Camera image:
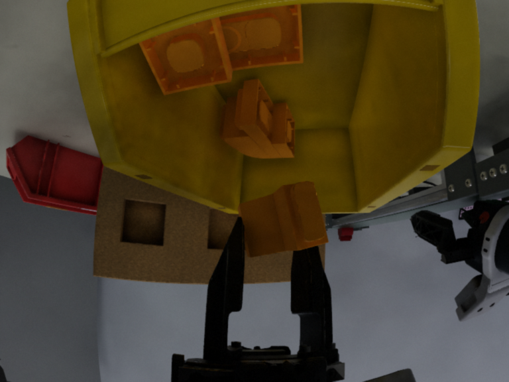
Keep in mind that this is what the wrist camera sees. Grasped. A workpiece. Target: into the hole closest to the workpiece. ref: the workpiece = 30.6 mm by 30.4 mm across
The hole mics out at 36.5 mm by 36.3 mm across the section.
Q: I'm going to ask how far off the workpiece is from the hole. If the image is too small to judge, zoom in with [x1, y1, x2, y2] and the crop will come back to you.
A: [190, 130, 380, 320]
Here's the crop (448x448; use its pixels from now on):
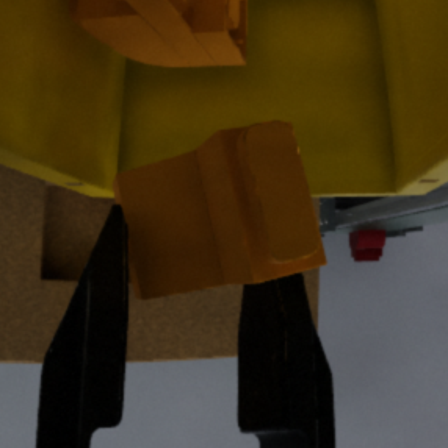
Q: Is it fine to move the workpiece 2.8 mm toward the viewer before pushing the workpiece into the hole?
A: No. Tilt the workpiece's back end 5° toward the bottom of the picture and 13° away from the viewer, pivoting on its leading end. Turn it 13° clockwise, as seen from its back end. Then make that move, and push it straight in.
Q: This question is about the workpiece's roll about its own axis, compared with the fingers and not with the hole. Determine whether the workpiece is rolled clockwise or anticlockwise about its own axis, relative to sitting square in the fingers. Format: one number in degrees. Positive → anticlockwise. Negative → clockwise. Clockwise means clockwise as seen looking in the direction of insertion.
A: 17
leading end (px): [180, 229]
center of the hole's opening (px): [90, 233]
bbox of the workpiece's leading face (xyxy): [111, 163, 248, 299]
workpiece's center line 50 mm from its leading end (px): [243, 198]
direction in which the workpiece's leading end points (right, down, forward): [-0.16, 0.25, 0.95]
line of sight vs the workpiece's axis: 14°
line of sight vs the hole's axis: 17°
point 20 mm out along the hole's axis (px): [108, 232]
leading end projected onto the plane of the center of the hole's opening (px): [98, 236]
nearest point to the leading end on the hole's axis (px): [170, 226]
